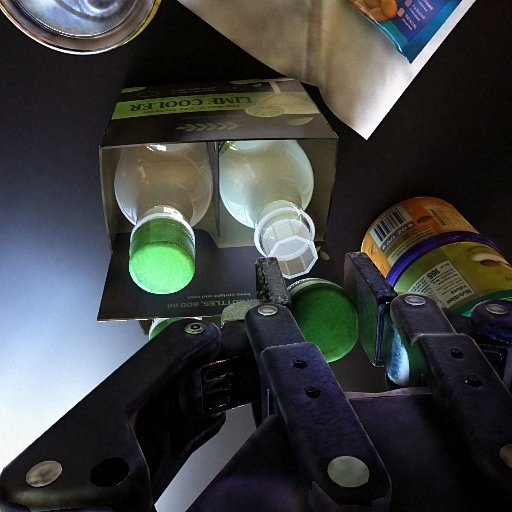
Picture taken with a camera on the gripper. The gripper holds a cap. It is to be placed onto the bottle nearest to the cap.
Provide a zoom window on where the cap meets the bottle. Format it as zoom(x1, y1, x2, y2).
zoom(210, 210, 440, 440)
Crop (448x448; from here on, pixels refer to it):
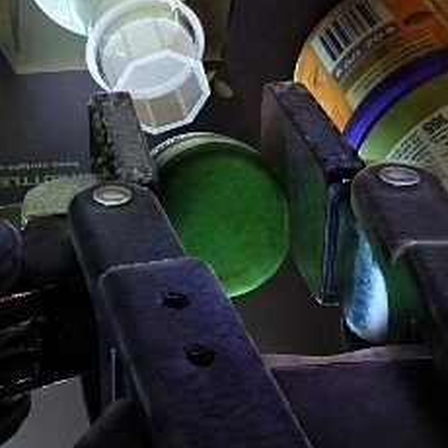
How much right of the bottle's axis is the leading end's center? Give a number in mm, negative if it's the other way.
0
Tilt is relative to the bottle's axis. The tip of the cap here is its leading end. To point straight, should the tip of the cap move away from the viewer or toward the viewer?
toward
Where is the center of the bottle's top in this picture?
(161, 92)
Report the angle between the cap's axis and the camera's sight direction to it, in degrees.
13
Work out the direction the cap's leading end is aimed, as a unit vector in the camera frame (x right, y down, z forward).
[-0.07, -0.02, 1.00]
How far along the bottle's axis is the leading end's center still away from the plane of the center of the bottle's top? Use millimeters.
36 mm
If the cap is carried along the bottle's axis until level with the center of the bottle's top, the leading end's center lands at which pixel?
(159, 91)
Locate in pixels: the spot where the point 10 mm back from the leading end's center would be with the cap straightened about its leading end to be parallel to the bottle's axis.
(213, 244)
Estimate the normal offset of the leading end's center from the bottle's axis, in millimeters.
0
